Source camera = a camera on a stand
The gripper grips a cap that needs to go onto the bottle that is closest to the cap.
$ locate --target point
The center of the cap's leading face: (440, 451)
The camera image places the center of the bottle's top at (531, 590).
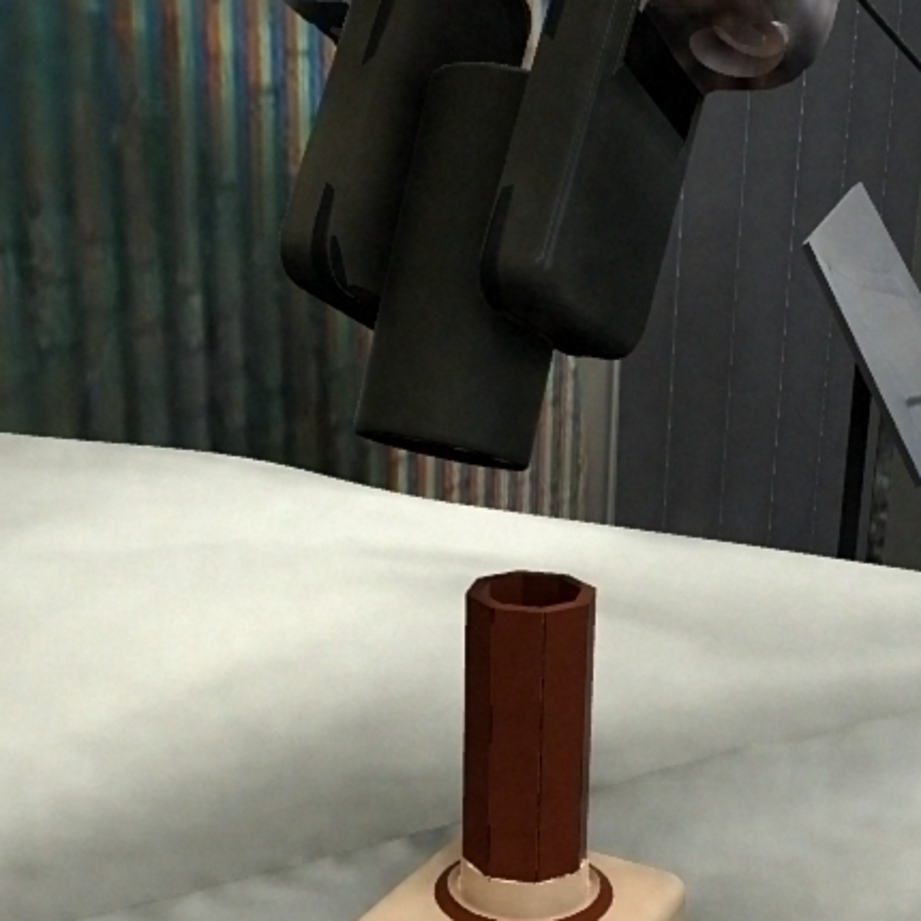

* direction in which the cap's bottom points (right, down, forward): [-0.21, 0.98, -0.04]
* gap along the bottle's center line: 13.4 mm
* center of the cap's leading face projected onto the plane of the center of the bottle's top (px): (439, 587)
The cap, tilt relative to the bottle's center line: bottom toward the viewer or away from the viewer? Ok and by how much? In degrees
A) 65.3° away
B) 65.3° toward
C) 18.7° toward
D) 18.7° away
C
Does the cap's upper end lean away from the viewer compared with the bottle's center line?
yes
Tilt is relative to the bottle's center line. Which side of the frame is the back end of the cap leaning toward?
Right
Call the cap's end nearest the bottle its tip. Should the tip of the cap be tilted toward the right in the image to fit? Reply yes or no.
yes
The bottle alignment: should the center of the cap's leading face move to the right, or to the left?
right
